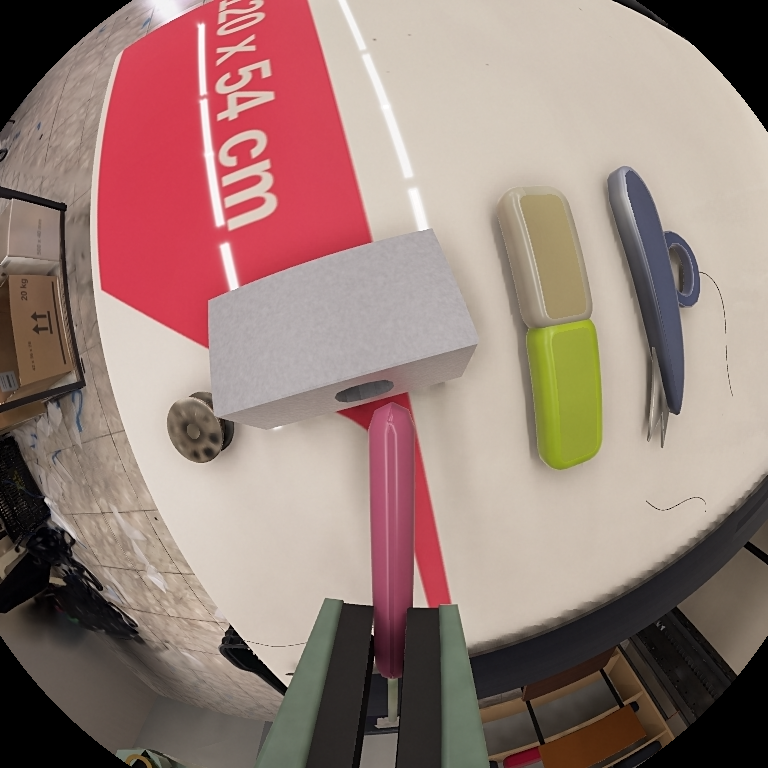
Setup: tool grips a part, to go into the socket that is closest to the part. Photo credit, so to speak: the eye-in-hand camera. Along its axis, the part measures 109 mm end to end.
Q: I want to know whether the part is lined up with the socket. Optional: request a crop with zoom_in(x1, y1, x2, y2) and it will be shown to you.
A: zoom_in(240, 230, 590, 580)
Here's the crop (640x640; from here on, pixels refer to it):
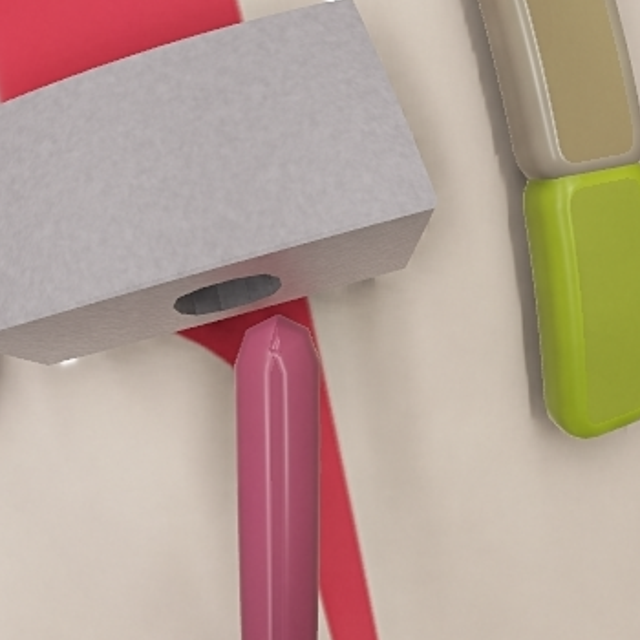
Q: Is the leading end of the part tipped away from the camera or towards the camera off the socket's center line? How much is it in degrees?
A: towards, 13°
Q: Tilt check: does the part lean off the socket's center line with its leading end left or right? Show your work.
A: Leading end at [277, 314]
30 mm back along its center line: [279, 554]
If it were straight, that would be at [343, 563]
The difference has a component of 60.3 px left
At about 8.44 px/mm, that's 60.3 / 8.44 = 7.1 mm
Its rear end leans asin(7.1 / 30) = 14° that way, so its leading end points right
So: right
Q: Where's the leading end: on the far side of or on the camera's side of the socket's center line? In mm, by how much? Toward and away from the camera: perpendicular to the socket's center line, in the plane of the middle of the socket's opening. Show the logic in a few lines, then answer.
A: Leading end at [277, 314], socket at [228, 296]
Gap along the axis ≈ 6.8 mm
Pushed straight in, it lands at [263, 261]
Its miss has a component of 25.4 px towards the camera
Scale that way ≈ 2.08 px/mm
Offset = 25.4 / 2.08 = 12.2 mm
So: camera's side, 12.2 mm
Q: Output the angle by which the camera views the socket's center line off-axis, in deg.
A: 75°
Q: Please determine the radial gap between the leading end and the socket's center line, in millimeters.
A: 13.4 mm
